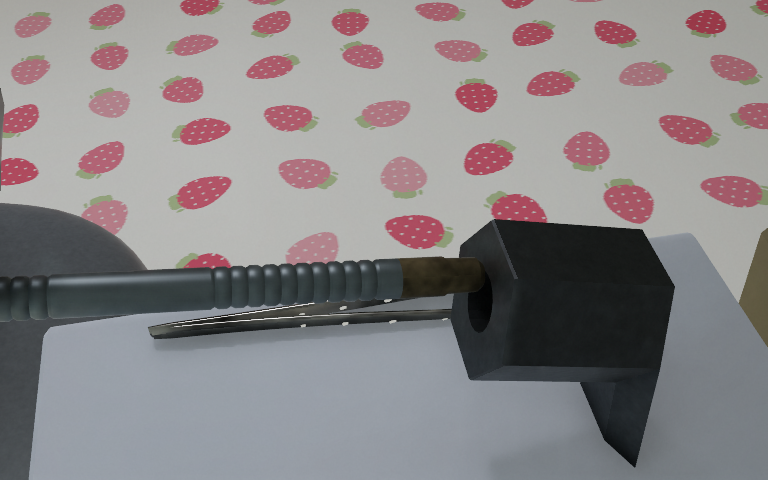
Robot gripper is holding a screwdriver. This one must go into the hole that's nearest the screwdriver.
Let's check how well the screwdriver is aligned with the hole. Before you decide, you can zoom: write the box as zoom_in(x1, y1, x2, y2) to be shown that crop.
zoom_in(340, 140, 560, 360)
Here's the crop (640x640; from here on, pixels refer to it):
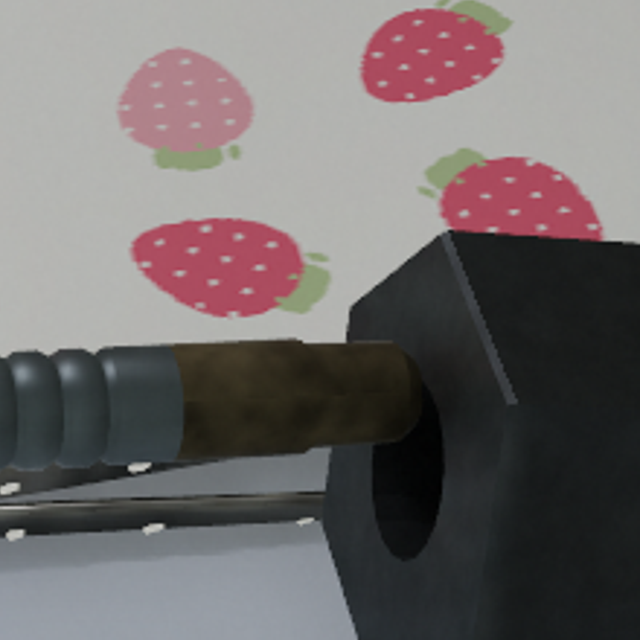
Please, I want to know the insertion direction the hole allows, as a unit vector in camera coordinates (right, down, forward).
[0.96, 0.06, 0.29]
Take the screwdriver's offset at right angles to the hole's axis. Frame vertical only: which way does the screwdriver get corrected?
Toward the bottom
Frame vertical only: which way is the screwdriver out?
Toward the top
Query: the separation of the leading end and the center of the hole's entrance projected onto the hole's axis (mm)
1
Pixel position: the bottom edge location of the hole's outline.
(402, 561)
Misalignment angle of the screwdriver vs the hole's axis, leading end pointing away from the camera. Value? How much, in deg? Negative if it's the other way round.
-2
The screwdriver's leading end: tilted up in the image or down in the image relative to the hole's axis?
up
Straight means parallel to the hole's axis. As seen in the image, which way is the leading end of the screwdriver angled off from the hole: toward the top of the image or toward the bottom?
top
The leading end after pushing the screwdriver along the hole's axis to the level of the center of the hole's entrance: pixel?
(428, 391)
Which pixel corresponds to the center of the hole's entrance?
(406, 468)
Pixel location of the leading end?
(409, 390)
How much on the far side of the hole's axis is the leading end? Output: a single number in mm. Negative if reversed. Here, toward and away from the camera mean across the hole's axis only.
-3
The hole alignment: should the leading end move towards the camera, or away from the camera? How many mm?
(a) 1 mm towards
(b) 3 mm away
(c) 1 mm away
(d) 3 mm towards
b
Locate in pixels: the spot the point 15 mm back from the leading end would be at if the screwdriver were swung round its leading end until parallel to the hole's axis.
(210, 380)
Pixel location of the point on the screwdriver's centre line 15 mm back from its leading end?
(208, 401)
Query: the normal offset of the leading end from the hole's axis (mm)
7
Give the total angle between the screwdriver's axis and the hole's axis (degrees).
6
